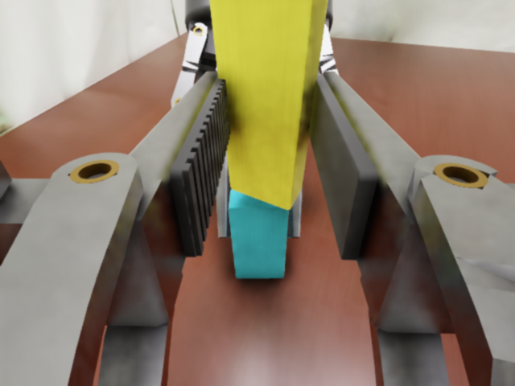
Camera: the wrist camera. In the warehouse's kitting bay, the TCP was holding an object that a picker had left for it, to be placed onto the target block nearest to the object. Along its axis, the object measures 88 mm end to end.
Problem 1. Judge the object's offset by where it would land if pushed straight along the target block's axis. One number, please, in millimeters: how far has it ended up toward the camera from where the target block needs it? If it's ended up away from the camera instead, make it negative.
+8.0 mm

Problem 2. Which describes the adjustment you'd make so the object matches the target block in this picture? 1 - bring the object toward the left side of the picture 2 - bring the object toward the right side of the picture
1

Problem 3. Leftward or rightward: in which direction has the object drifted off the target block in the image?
Rightward

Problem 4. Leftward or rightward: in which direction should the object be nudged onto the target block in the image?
Leftward

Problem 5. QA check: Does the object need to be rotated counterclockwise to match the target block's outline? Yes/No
Yes

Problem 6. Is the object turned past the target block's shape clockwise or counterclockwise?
clockwise

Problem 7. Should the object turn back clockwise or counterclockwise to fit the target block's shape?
counterclockwise

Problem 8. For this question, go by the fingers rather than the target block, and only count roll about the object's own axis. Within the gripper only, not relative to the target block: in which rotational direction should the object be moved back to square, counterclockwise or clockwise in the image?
Counterclockwise

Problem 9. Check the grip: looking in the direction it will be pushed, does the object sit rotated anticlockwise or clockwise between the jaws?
It sits rotated clockwise between the jaws.

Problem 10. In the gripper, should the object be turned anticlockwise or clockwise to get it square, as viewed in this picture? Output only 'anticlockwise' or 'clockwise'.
anticlockwise

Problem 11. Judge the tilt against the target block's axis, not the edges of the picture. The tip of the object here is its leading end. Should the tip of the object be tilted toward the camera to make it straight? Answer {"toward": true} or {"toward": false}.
{"toward": true}

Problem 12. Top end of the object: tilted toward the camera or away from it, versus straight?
Toward

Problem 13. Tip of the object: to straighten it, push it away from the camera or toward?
Toward
